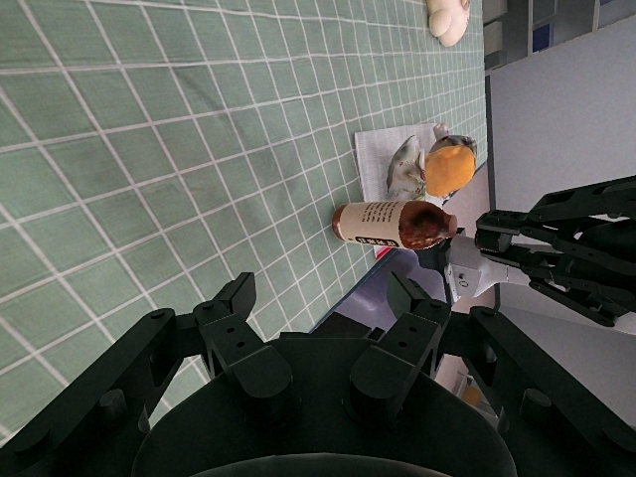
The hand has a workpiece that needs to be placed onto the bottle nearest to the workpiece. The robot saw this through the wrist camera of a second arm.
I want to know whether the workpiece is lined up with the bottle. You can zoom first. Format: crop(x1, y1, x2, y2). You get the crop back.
crop(430, 170, 530, 270)
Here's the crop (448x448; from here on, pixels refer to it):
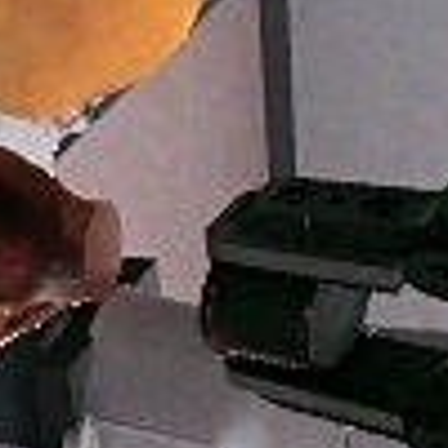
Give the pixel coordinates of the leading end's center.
(238, 289)
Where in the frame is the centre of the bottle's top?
(104, 251)
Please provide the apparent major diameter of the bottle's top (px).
102
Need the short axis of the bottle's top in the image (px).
38
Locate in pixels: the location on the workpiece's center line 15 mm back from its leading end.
(310, 302)
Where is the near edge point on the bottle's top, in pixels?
(84, 250)
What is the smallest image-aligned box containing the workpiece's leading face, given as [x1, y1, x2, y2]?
[197, 221, 276, 356]
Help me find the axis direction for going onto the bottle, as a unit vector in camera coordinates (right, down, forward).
[-0.65, -0.08, 0.76]
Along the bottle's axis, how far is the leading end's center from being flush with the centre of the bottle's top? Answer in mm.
27.2 mm
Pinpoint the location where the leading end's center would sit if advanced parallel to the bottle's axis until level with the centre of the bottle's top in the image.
(113, 282)
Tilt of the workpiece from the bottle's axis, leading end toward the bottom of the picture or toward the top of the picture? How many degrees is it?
8 degrees up
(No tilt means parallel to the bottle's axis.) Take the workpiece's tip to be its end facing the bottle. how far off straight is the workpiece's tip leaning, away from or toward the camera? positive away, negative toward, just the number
+11°
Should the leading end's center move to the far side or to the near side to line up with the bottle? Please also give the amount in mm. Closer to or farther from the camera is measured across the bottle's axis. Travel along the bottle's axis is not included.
Hard to tell from this view: somewhere between 17.0 mm to the near side and 3.0 mm to the near side. I'd look again from closer, or from another side.
